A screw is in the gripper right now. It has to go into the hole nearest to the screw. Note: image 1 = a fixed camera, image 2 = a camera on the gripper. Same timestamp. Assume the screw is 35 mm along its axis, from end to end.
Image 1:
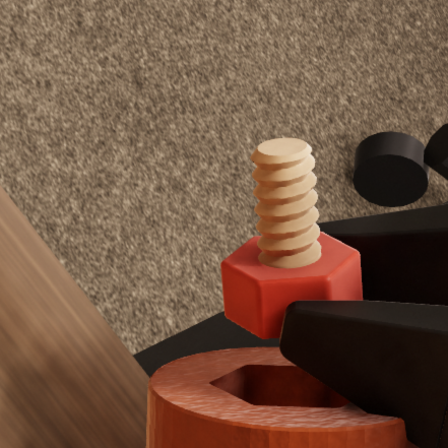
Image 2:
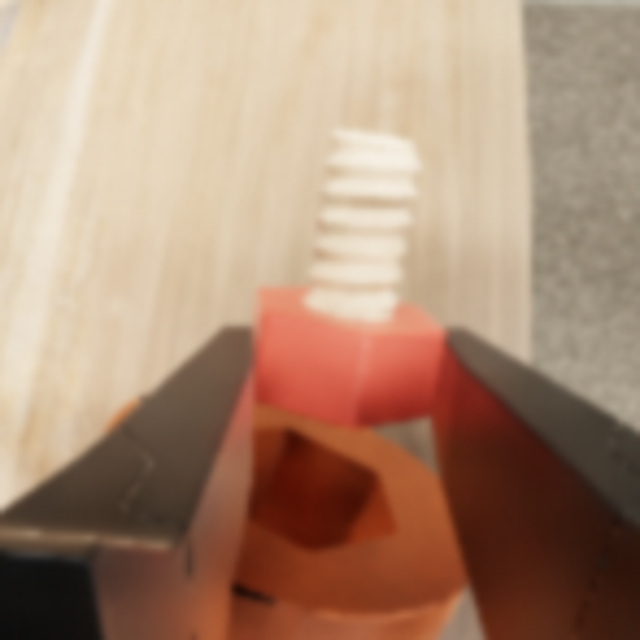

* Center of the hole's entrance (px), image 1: (292, 385)
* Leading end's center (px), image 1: (294, 312)
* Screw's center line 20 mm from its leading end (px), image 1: (287, 218)
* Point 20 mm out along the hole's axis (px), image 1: (296, 287)
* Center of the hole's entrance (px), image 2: (297, 482)
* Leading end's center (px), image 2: (333, 393)
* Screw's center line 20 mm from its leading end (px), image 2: (358, 250)
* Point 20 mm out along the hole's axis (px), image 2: (344, 360)
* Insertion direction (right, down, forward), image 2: [-0.30, 0.92, 0.25]
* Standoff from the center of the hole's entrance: 14.8 mm
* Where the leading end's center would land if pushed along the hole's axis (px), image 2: (298, 481)
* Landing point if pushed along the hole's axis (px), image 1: (291, 385)
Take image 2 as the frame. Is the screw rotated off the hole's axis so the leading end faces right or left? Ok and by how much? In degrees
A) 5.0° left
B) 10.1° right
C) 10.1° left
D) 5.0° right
B
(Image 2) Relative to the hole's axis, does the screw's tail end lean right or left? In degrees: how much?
10.1° left
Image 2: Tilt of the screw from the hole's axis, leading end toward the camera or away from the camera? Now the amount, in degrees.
3.8° toward
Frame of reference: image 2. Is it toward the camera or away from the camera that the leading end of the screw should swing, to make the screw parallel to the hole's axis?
Away
